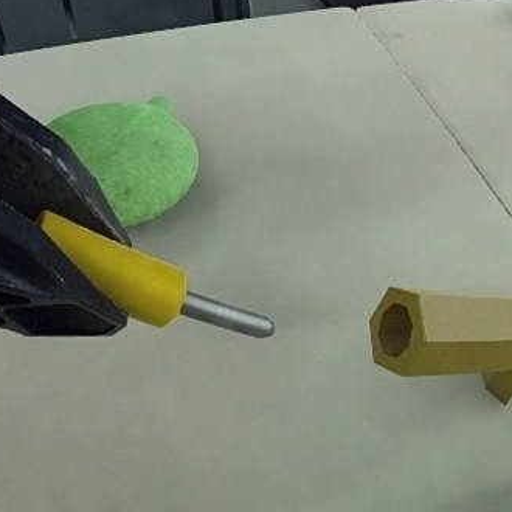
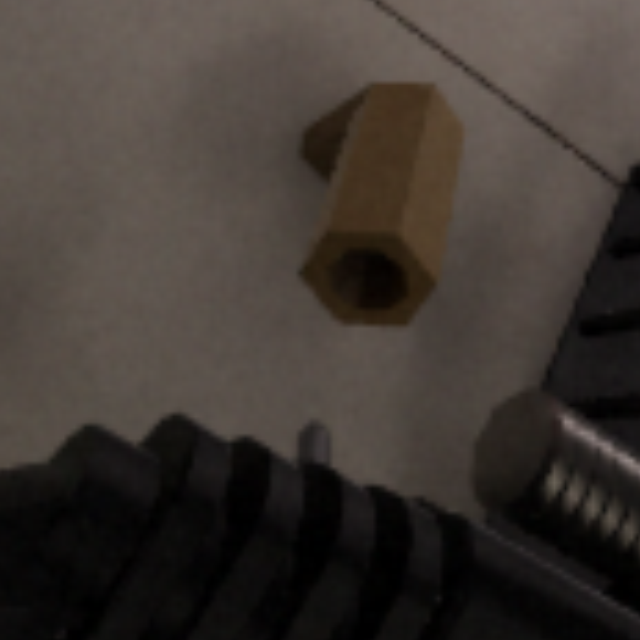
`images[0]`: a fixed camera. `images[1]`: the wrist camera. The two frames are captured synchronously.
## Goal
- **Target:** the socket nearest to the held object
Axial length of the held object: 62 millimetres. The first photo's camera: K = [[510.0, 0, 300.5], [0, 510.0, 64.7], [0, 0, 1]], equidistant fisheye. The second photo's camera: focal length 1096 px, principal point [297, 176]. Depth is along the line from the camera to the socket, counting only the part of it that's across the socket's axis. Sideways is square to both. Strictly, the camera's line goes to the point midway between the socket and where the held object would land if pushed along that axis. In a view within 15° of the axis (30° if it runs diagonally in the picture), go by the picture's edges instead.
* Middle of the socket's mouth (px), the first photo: [394, 330]
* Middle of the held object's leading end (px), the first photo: [271, 330]
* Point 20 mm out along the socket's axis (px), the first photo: [331, 326]
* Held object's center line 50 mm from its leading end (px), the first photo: [82, 263]
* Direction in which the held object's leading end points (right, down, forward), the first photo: [0.76, 0.49, 0.42]
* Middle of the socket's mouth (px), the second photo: [367, 280]
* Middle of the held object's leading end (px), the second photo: [316, 429]
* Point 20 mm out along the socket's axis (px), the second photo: [348, 354]
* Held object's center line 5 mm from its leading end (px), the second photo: [314, 448]
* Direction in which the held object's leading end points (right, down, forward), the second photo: [0.07, -0.42, 0.90]
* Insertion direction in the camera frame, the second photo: [0.22, -0.58, 0.79]
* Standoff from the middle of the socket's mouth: 34.9 mm
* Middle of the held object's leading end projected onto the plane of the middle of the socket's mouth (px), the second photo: [352, 292]
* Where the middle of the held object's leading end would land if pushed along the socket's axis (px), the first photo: [386, 338]
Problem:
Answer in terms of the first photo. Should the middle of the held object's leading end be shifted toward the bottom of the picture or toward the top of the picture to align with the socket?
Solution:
Up
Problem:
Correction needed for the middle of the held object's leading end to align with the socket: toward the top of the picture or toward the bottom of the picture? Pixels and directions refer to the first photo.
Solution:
Up
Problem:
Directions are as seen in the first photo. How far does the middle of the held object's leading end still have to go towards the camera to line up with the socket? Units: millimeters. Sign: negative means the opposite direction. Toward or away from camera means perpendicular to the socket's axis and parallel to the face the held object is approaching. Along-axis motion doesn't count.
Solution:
3.7
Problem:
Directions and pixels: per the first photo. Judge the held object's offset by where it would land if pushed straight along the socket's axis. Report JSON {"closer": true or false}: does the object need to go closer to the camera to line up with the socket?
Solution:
{"closer": true}
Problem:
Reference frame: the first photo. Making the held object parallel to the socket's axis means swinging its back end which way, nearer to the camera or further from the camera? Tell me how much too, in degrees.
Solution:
Further, 11°
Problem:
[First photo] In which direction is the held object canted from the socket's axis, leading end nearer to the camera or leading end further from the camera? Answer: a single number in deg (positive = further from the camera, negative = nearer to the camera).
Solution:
11
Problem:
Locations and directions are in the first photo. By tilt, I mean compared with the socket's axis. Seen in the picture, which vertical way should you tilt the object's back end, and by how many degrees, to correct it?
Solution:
Down, 8°
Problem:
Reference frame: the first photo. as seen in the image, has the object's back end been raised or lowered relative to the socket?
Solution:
it's been raised.
